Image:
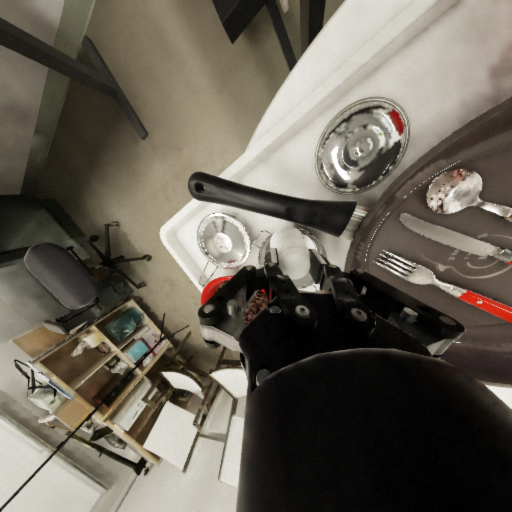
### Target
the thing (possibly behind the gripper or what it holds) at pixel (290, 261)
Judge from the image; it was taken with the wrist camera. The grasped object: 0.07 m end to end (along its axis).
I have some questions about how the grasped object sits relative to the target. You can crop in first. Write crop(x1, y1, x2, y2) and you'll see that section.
crop(190, 150, 380, 340)
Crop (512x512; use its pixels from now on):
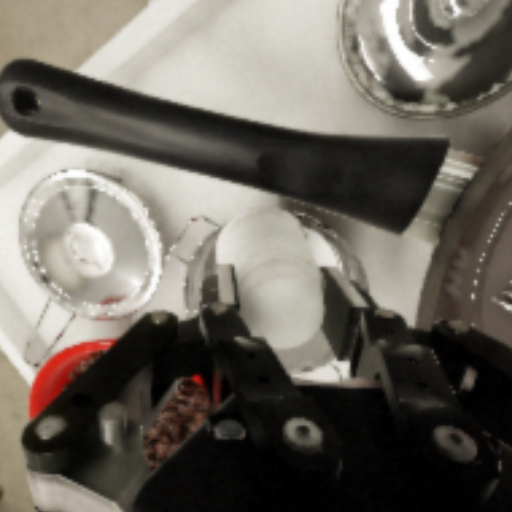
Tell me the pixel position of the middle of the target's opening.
(269, 301)
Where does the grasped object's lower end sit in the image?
(261, 250)
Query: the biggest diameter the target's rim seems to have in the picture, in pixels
181 px
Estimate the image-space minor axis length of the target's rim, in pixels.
158 px
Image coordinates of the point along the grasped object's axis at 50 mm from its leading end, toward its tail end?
(276, 295)
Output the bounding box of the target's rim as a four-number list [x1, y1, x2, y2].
[185, 215, 365, 373]
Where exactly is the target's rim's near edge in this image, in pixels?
(291, 216)
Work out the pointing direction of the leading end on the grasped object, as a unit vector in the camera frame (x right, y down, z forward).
[0.07, -0.43, 0.90]
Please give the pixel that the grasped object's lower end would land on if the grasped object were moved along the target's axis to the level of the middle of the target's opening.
(262, 246)
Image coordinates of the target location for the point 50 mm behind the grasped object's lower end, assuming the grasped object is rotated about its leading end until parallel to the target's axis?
(248, 290)
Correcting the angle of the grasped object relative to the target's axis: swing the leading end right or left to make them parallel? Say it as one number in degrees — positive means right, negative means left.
13
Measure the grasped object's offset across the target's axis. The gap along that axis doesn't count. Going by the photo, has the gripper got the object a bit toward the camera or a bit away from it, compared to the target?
A bit toward the camera, 30.1 mm.
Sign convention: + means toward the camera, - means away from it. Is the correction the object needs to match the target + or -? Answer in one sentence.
The correction is -.
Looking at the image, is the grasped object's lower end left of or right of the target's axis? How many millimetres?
left, 10.5 mm
